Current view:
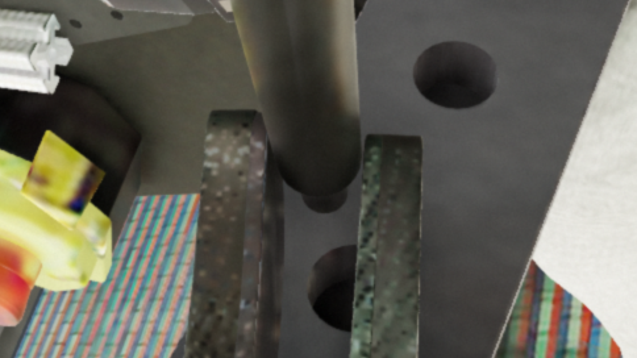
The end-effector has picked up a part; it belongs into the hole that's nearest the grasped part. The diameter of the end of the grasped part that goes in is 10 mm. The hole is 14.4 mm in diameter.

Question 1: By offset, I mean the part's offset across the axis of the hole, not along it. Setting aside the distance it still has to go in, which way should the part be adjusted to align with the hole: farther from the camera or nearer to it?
Nearer
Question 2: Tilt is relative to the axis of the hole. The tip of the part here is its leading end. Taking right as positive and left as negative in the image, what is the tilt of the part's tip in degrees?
1.5°
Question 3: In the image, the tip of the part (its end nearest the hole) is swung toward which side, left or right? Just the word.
right
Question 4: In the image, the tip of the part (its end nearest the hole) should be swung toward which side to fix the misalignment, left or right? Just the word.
left
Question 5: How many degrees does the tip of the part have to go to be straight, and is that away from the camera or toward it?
10.5°, toward the camera
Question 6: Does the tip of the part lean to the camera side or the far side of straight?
It leans to the far side, by 10.5°.
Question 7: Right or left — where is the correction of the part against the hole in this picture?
Right
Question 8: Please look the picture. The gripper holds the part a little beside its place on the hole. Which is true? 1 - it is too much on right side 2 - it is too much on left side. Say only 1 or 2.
2
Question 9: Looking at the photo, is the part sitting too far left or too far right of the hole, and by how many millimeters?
Too far left, 4 mm
